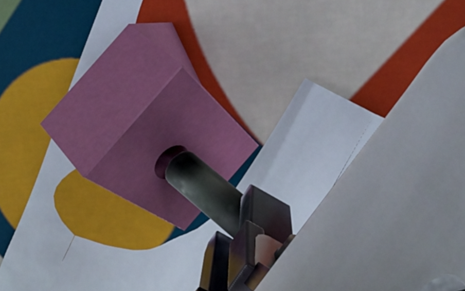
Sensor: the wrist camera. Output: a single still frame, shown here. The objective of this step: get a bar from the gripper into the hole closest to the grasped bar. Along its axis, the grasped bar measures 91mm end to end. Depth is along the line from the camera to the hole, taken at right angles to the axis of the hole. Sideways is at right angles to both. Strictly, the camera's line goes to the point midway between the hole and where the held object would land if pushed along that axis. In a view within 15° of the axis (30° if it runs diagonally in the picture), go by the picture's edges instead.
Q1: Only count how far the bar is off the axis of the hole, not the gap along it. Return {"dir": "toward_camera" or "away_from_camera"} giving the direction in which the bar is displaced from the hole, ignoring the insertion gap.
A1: {"dir": "toward_camera"}
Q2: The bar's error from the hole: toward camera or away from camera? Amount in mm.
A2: Toward camera, 1.7 mm.
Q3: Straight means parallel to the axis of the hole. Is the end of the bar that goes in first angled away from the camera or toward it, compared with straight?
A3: toward
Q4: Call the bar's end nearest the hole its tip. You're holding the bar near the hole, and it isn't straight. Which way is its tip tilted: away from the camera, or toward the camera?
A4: toward
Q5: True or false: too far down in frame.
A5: False
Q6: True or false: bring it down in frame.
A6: True
